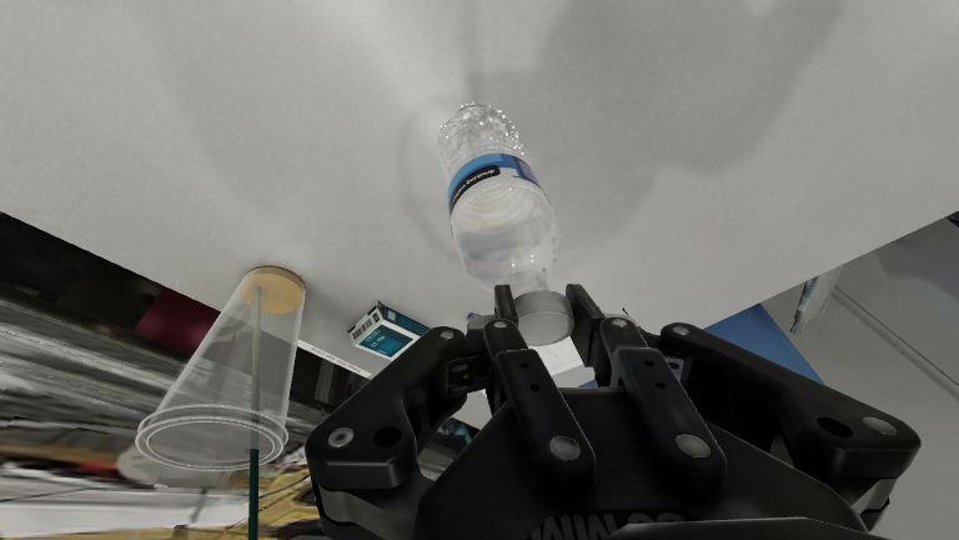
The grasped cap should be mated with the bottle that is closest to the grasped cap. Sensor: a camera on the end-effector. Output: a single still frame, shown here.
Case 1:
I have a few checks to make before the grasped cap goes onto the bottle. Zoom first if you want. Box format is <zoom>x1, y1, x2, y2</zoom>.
<zoom>460, 230, 590, 360</zoom>
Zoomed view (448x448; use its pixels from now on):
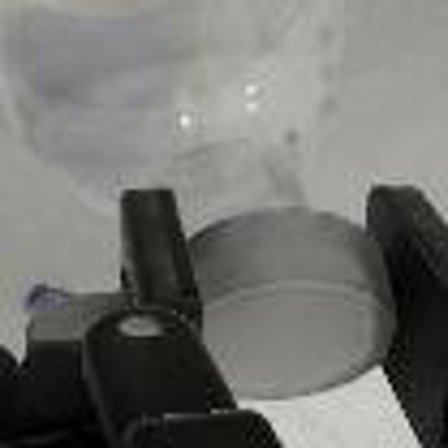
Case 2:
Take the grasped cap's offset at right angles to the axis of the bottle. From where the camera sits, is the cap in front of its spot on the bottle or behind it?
in front
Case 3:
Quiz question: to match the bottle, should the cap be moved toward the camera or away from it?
Away from it
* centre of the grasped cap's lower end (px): (271, 270)
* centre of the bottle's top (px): (232, 247)
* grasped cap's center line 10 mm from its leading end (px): (281, 334)
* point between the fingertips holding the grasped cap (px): (265, 251)
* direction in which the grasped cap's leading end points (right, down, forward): [-0.02, -0.76, 0.65]
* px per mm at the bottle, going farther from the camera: 4.6
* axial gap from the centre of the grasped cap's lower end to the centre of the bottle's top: 7.5 mm
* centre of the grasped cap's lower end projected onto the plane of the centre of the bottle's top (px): (257, 230)
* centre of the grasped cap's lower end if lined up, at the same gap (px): (245, 287)
